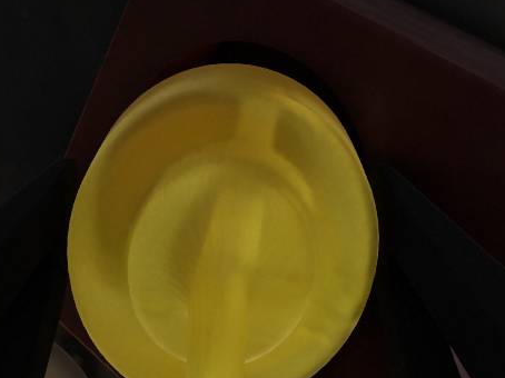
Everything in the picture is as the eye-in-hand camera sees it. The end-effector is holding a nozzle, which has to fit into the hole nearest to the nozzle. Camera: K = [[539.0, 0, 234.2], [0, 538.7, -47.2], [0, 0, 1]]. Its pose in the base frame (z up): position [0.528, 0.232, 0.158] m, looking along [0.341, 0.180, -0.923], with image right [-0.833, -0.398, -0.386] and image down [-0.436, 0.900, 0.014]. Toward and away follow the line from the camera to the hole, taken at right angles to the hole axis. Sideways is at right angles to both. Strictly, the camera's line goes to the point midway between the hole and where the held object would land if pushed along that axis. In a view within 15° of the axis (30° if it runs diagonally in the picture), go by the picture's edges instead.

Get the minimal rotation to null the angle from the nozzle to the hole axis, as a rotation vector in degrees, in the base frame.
[-9, 20, 0]
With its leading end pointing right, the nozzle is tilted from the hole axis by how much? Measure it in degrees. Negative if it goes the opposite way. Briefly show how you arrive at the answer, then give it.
Leading end at (225, 204)
30 mm back along its center line: (219, 307)
If it were straight, that would be at (141, 295)
The difference has a component of 65.5 px right
At about 7.51 px/mm, that's 65.5 / 7.51 = 8.7 mm
Its back end leans asin(8.7 / 30) = 17° that way, so its leading end points left
Answer: -17
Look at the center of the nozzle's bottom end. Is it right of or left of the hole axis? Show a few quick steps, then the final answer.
Leading end at (225, 204), hole at (237, 175)
Gap along the axis ≈ 12.0 mm
Pushed straight in, it lands at (247, 179)
Its miss has a component of 10.5 px right
Scale that way ≈ 4.8 px/mm
Offset = 10.5 / 4.8 = 2.2 mm
Answer: Right
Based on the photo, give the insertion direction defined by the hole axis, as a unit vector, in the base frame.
[0.00, 0.00, -1.00]
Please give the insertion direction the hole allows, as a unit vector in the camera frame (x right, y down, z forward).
[0.39, -0.01, 0.92]
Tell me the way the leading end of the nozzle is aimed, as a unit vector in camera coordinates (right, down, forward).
[0.01, -0.02, 1.00]
